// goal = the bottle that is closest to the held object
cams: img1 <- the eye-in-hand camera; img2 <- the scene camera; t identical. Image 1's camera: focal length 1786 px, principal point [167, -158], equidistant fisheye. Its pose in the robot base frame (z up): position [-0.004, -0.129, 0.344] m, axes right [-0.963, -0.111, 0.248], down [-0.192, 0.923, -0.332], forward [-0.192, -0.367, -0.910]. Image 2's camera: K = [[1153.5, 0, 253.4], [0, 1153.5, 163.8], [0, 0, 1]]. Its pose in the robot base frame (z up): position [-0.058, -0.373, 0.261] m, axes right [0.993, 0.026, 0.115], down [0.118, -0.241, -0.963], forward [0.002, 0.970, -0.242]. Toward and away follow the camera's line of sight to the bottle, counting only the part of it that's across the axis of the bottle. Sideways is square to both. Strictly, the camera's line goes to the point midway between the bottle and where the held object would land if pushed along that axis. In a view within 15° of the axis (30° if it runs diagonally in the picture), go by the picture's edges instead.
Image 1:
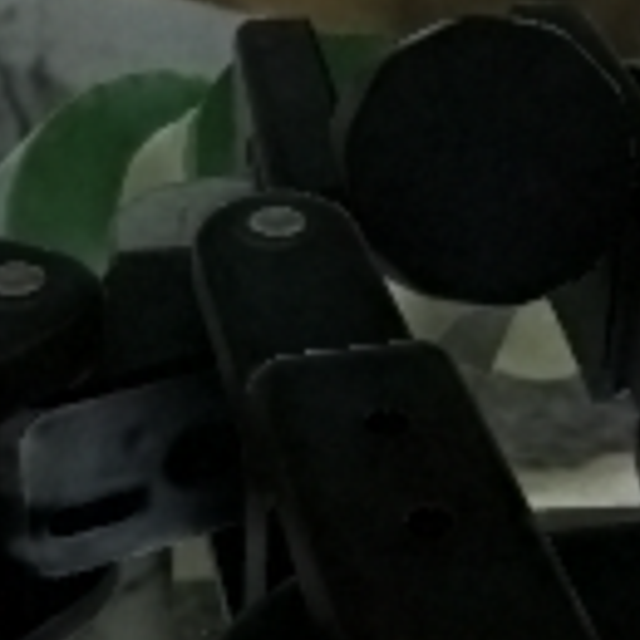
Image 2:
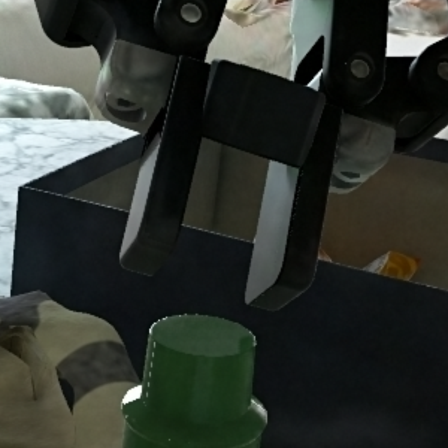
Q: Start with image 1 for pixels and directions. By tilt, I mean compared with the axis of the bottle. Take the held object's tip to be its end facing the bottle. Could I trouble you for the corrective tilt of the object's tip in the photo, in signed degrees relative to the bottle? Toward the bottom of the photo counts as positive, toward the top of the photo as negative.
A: +4.2°
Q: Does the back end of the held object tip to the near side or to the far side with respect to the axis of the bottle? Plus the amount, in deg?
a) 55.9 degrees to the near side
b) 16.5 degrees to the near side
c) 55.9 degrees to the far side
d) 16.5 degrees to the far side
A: b
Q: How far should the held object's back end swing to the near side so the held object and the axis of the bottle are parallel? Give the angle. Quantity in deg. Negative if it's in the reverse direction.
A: -16.5
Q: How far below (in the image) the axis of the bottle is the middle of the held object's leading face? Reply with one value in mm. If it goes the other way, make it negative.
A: 6.4
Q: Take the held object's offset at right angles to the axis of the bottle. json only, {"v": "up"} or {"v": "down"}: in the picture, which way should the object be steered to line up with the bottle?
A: {"v": "up"}
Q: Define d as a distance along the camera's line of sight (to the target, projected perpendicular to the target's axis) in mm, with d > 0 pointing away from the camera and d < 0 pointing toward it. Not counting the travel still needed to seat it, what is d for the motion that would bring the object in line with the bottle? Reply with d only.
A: 8.7
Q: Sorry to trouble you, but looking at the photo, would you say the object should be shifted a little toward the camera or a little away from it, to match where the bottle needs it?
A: away
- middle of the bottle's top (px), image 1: [368, 127]
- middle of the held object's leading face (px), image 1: [456, 162]
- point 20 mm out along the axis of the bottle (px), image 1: [444, 87]
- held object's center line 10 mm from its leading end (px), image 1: [480, 164]
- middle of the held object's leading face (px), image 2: [246, 150]
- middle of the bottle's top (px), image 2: [202, 334]
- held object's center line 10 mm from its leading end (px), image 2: [262, 100]
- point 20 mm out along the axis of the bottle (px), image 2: [214, 233]
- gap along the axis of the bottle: 33.8 mm
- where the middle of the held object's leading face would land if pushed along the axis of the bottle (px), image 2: [226, 317]
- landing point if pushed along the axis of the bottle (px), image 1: [322, 219]
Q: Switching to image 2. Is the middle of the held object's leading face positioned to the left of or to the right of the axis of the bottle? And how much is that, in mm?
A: 4.1 mm right
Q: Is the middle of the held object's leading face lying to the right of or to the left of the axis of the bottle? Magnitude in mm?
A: 4.1 mm right
